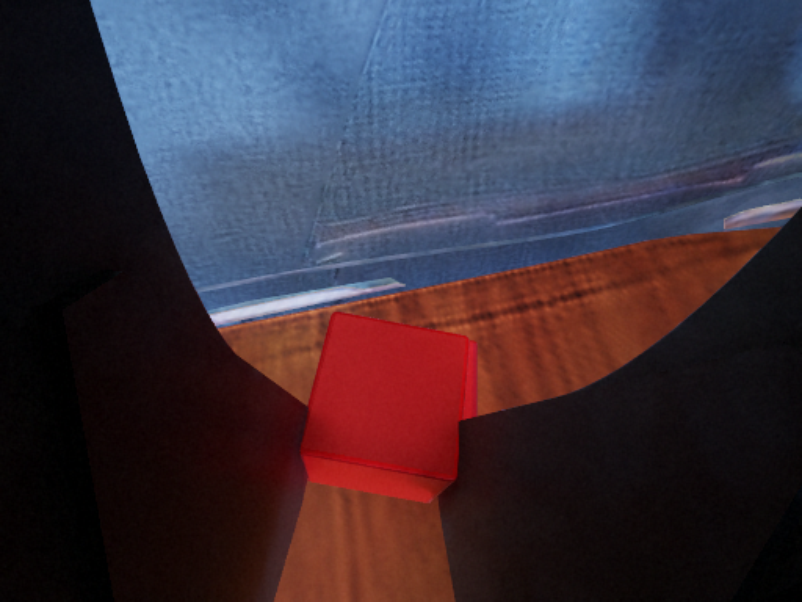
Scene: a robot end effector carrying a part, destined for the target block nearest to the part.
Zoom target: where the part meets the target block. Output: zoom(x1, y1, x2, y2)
zoom(110, 122, 590, 602)
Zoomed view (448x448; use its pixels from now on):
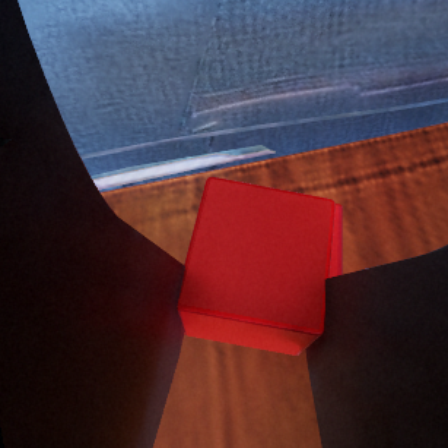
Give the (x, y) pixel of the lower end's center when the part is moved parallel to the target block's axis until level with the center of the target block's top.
[256, 302]
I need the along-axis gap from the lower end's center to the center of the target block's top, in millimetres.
14.1 mm
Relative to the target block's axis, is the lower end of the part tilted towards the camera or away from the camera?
away
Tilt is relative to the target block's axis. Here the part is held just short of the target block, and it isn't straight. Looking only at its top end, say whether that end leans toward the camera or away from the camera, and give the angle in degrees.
Toward the camera, 5°
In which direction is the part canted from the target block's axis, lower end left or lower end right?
left
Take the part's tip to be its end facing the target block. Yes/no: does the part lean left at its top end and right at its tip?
no
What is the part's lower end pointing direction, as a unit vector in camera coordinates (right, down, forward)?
[-0.11, 0.49, 0.86]
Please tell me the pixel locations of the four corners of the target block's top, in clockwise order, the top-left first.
[252, 198], [342, 202], [343, 293], [242, 287]
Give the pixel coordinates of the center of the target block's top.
[294, 242]
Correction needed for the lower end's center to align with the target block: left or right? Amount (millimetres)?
right, 14.0 mm
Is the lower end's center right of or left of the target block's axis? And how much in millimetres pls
left, 14.0 mm
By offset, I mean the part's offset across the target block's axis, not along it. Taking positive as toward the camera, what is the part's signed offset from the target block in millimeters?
+16.3 mm
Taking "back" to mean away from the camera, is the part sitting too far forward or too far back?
too far forward
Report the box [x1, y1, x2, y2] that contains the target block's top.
[242, 198, 343, 293]
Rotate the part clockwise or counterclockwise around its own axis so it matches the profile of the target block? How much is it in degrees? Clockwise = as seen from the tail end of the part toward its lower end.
counterclockwise, 4°
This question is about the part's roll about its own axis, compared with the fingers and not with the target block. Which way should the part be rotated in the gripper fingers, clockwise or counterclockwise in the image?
Counterclockwise
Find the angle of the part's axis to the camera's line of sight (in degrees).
16°
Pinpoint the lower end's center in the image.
[251, 286]
